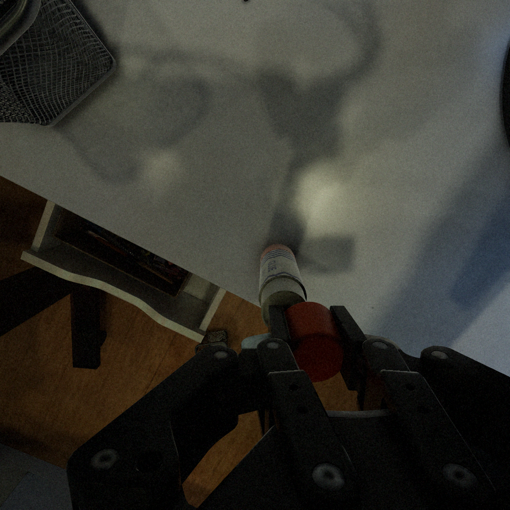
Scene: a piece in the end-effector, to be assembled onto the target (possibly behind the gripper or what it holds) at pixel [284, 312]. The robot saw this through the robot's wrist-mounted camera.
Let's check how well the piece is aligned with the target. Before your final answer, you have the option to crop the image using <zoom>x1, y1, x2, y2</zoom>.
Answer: <zoom>260, 250, 410, 400</zoom>
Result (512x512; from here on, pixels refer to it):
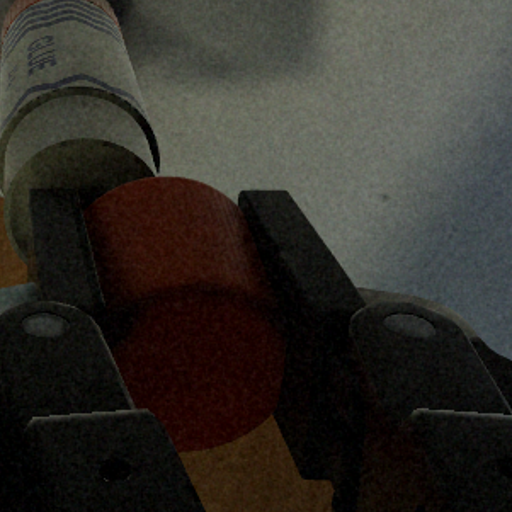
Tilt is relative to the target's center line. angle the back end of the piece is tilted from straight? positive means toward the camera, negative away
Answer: -10°
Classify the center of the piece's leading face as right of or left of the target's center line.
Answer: Right
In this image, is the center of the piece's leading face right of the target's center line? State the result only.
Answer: Yes
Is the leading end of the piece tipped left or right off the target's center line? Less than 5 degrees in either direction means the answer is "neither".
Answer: neither
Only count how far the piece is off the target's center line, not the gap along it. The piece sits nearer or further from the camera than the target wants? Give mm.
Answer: Further, 6.4 mm.
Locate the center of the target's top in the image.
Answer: (84, 214)
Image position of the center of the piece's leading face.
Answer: (158, 256)
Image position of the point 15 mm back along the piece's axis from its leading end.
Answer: (176, 325)
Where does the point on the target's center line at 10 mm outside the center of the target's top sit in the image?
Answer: (88, 244)
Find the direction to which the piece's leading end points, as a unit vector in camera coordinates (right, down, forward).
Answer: [-0.02, -0.41, 0.91]
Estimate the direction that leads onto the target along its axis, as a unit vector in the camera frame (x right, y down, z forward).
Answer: [0.03, -0.25, 0.97]
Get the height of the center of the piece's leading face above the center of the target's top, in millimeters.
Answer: 4.6
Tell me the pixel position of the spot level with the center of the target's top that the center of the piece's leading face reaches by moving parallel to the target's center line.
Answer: (154, 242)
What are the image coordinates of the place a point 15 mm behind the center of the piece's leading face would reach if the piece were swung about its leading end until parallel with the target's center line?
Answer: (172, 308)
